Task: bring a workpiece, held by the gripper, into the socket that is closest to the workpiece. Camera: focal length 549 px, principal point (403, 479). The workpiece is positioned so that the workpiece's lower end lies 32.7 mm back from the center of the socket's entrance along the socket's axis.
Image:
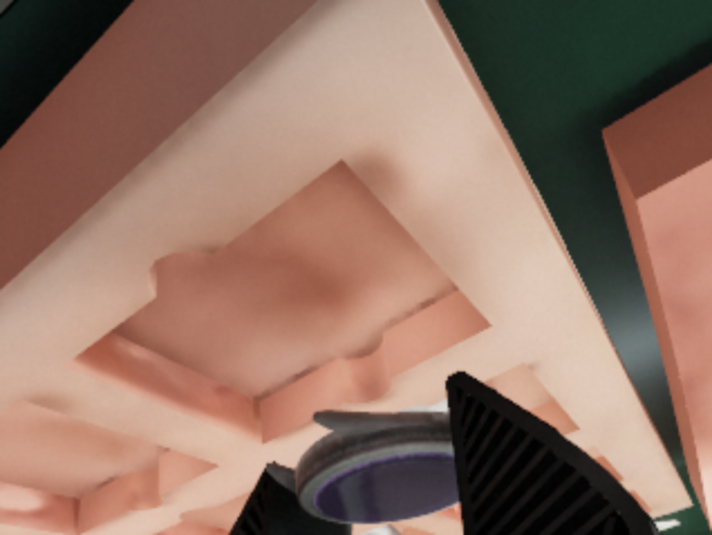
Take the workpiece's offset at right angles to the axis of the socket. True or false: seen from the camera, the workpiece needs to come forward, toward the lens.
False
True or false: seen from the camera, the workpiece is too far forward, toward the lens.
True
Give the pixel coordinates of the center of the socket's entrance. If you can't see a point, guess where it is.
(289, 345)
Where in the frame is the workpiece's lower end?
(392, 449)
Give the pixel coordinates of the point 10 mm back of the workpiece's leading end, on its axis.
(399, 492)
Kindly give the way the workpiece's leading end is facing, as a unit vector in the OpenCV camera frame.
[-0.17, -0.91, 0.39]
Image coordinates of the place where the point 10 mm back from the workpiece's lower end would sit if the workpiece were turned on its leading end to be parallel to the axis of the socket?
(399, 492)
